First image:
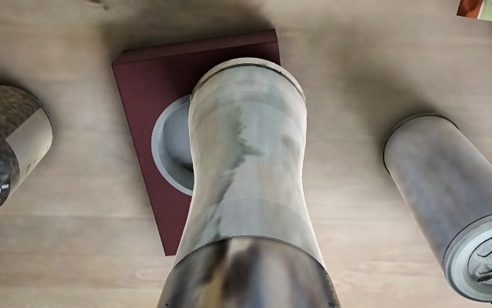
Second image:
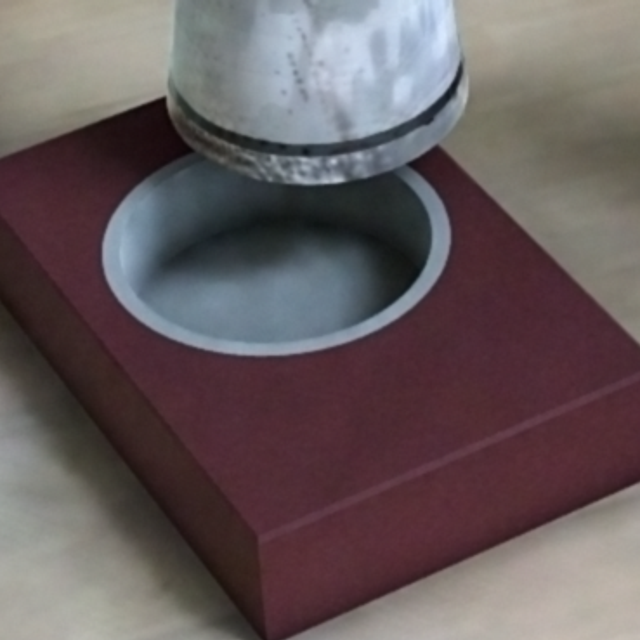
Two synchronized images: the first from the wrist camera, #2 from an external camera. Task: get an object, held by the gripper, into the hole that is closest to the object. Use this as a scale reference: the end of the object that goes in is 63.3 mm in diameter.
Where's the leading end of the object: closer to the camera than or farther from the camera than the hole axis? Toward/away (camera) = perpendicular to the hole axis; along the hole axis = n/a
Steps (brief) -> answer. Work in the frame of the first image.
The first image: leading end at (247, 115), hole at (212, 148)
The second image: leading end at (317, 91), hole at (275, 240)
Let g be the gap along the axis, d the offset away from the first image's camera, and s the offset to the right in the first image
s ≈ 17.9 mm
In the first image it looks -20.5 mm out along the axis: 0.46 g + 0.89 d - 0.06 s = -20.5
In the second image it looks 30.5 mm out along the axis: 0.78 g - 0.62 d + 0.14 s = 30.5
Solving: g = 13.1 mm, d = -28.6 mm
Answer: closer
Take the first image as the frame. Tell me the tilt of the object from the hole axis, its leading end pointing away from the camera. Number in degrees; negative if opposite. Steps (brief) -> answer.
If it were straight, the object would be seen about 23° from end-on
It's seen about 24° from end-on
Its rear end leans 24 - 23 = 1° farther from the camera, so its leading end points closer to the camera
Answer: -1
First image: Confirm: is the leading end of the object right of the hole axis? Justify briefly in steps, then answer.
Leading end at (247, 115), hole at (212, 148)
Gap along the axis ≈ 13.3 mm
Pushed straight in, it lands at (247, 105)
Its miss has a component of 31.4 px right
Scale that way ≈ 1.75 px/mm
Offset = 31.4 / 1.75 = 17.9 mm
Answer: yes
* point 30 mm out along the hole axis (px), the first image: (208, 174)
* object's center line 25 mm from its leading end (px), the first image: (247, 136)
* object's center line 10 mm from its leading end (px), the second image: (315, 52)
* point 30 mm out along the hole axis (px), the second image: (266, 123)
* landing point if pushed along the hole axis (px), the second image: (320, 141)
